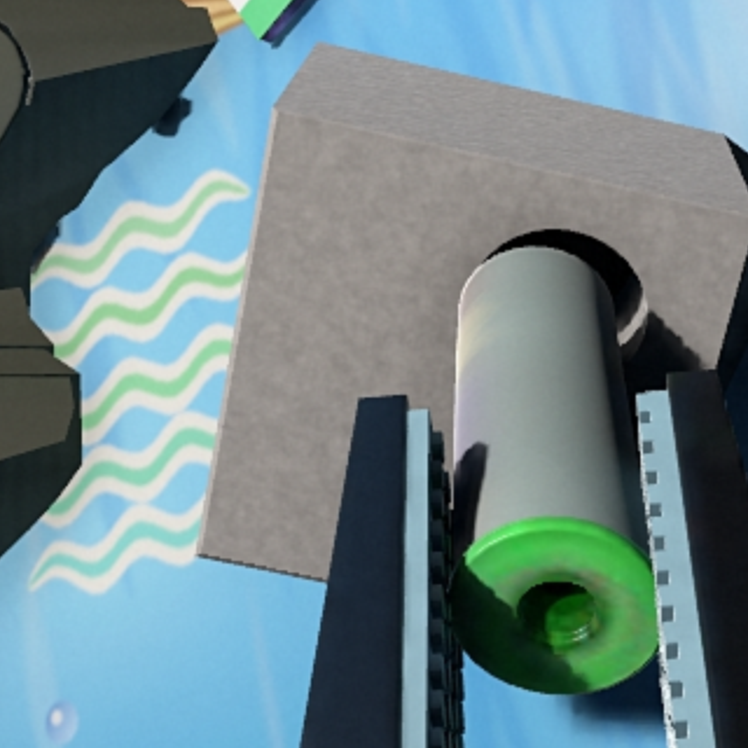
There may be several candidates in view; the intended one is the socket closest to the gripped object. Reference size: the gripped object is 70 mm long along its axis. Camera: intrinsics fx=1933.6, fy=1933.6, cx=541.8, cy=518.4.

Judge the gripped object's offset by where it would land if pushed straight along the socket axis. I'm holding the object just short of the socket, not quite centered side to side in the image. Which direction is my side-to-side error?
Leftward.

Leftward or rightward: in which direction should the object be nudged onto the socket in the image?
Rightward

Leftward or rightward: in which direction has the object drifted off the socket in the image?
Leftward

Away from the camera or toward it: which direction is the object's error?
Toward the camera.

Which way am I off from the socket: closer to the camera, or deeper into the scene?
Closer to the camera.

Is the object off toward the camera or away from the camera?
toward the camera

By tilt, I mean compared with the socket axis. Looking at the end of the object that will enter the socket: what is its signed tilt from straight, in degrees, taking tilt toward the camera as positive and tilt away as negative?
8°
